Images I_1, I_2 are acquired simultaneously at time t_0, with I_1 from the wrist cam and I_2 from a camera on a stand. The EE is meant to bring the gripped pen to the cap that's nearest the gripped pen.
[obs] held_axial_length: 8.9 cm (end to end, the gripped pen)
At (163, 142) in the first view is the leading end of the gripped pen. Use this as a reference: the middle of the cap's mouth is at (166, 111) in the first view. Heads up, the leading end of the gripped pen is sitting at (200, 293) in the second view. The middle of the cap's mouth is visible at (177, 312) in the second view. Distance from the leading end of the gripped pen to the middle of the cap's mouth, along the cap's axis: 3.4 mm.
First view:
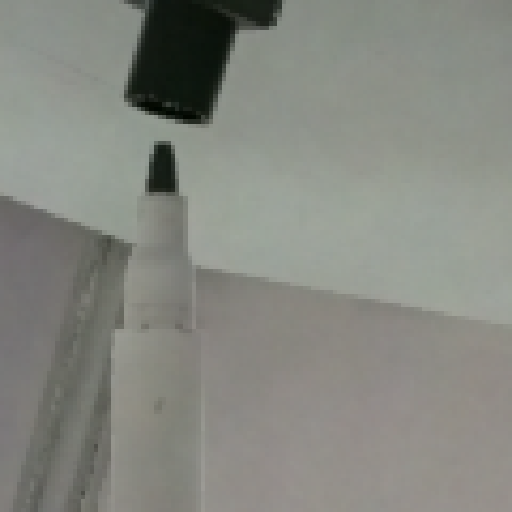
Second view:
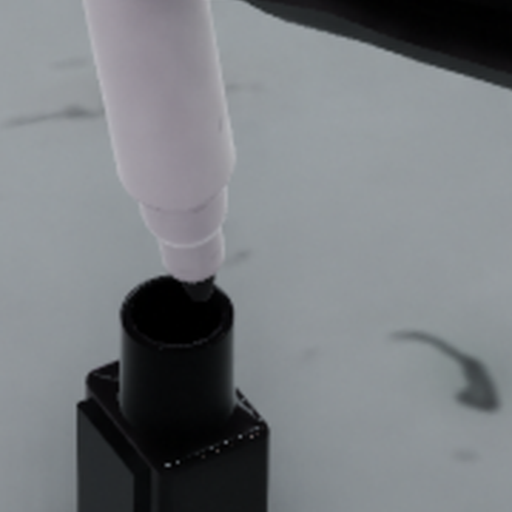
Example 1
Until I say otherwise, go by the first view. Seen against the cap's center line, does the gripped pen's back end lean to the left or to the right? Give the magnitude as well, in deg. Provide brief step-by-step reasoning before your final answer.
Leading end at (163, 142)
30 mm back along its center line: (157, 449)
If it were straight, that would be at (83, 439)
The difference has a component of 74.2 px to the right
At about 10.16 px/mm, that's 74.2 / 10.16 = 7.3 mm
Its back end leans asin(7.3 / 30) = 14° that way, so its leading end points to the left
So: 14 degrees right

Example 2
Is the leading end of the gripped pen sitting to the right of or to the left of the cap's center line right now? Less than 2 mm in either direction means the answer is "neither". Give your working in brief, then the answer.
Leading end at (163, 142), cap at (166, 111)
Gap along the axis ≈ 3.4 mm
Pushed straight in, it lands at (172, 108)
Its miss has a component of 4.5 px to the right
Scale that way ≈ 10.22 px/mm
Offset = 4.5 / 10.22 = 0.4 mm
So: neither

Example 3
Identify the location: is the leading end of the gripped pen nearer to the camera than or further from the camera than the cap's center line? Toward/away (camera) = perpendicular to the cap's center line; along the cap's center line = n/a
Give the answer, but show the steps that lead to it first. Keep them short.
The first view: leading end at (163, 142), cap at (166, 111)
The second view: leading end at (200, 293), cap at (177, 312)
Let g be the gap along the axis, d the offset away from the first view's camera, and s the offset to the right in the first view
s ≈ 0.4 mm
In the first view it looks 2.9 mm out along the axis: 0.98 g + 0.18 d = 2.9
In the second view it looks 1.9 mm across the axis (right is positive): -0.9 d - 0.43 s = 1.9
Solving: g = 3.4 mm, d = -2.3 mm
So: Nearer

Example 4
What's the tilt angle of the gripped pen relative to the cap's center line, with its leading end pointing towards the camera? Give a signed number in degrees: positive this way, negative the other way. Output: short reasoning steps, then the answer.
If it were straight, the gripped pen would be seen about 81° from end-on
It's seen about 81° from end-on
Its back end leans 81 - 81 = 0°
So: 0
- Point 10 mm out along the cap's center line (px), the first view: (140, 209)
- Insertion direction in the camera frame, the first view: [0.26, -0.96, -0.04]
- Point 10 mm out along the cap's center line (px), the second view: (177, 220)
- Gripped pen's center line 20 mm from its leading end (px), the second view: (173, 149)
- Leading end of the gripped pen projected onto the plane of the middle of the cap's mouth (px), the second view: (200, 324)

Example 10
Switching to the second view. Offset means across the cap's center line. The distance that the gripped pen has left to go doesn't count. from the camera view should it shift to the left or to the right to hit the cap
to the left

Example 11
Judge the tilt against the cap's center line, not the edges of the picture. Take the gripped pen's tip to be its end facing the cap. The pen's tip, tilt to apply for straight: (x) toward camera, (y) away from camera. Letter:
x

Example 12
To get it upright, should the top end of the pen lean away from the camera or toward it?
away
